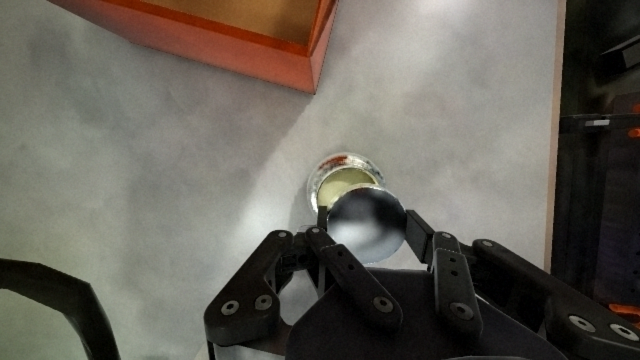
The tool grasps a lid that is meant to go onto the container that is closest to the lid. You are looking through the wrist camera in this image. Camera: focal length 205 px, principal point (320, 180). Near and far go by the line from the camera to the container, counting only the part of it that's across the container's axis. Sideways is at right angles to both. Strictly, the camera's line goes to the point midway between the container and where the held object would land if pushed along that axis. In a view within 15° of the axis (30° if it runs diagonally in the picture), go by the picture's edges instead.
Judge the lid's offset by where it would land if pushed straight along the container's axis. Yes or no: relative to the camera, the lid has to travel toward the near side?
Yes

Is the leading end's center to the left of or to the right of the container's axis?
Right

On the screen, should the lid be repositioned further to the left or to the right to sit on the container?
It should be repositioned further to the left.

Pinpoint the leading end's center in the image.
(363, 220)

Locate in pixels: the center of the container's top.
(350, 201)

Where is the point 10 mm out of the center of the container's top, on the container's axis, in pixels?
(351, 204)

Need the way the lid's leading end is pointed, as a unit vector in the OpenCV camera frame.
[0.03, -0.18, 0.98]

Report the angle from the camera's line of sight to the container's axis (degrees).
17°

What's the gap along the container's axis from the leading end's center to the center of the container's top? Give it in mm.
Hard to tell at this size: roughly 4 to 23 mm. A closer look would settle it.

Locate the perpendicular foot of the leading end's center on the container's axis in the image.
(351, 204)

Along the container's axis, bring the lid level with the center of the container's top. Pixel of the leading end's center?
(360, 215)

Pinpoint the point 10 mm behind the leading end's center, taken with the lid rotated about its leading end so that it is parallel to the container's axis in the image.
(366, 225)

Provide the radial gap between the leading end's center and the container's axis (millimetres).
17 mm
